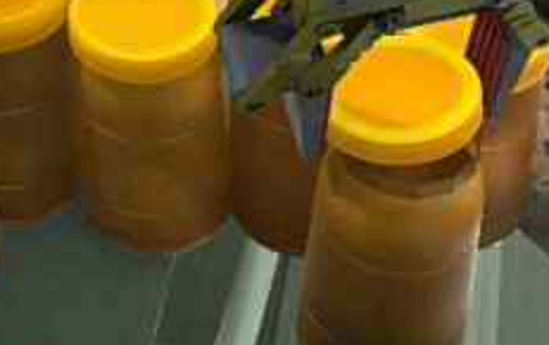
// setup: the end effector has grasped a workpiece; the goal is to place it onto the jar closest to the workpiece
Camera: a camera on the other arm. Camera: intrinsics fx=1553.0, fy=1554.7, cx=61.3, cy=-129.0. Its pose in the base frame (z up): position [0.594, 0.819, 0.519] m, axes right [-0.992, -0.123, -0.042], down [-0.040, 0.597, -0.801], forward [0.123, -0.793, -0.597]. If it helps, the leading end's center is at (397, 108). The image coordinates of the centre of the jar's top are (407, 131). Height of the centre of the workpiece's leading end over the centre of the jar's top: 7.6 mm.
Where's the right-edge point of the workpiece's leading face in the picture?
(482, 113)
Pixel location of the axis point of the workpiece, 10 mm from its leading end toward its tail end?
(396, 86)
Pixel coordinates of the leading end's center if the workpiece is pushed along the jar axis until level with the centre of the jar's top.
(395, 123)
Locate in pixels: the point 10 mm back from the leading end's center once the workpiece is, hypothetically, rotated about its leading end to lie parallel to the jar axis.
(399, 88)
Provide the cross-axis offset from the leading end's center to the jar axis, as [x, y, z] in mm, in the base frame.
[-4.3, 3.5, 0.0]
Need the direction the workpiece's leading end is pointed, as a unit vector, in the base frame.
[-0.12, 0.09, -0.99]
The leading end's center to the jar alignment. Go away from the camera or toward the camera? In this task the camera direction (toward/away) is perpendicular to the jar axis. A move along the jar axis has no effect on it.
Toward
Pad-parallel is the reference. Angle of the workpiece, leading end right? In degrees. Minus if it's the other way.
-0.2
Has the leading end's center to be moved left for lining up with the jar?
No
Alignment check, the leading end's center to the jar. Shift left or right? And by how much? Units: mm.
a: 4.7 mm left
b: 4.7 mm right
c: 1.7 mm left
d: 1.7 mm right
b
